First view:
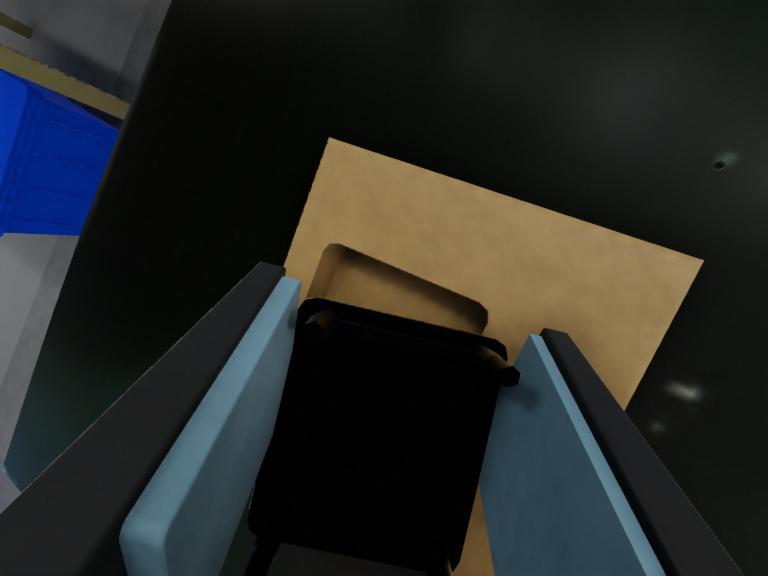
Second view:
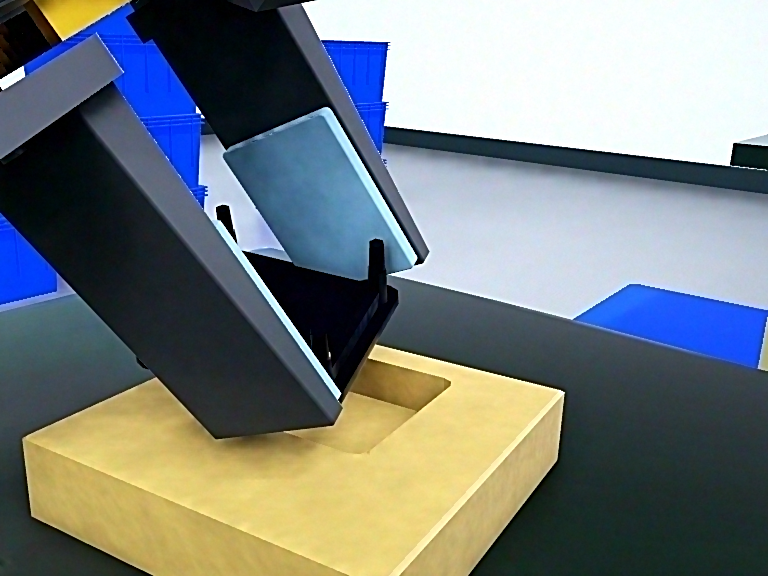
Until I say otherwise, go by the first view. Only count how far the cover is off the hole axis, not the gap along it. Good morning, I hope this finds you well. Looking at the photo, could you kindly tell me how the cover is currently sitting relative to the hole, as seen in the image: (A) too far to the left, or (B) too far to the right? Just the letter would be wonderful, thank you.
B
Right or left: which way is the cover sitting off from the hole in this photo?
right
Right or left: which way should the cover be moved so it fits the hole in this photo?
left
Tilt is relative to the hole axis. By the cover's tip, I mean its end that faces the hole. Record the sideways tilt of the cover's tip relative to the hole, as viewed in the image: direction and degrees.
Left, 22°
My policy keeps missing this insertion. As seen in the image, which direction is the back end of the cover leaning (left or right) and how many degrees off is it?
Right, 22 degrees
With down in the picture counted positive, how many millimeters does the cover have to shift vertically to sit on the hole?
-9 mm
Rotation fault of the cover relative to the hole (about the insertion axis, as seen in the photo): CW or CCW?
CCW
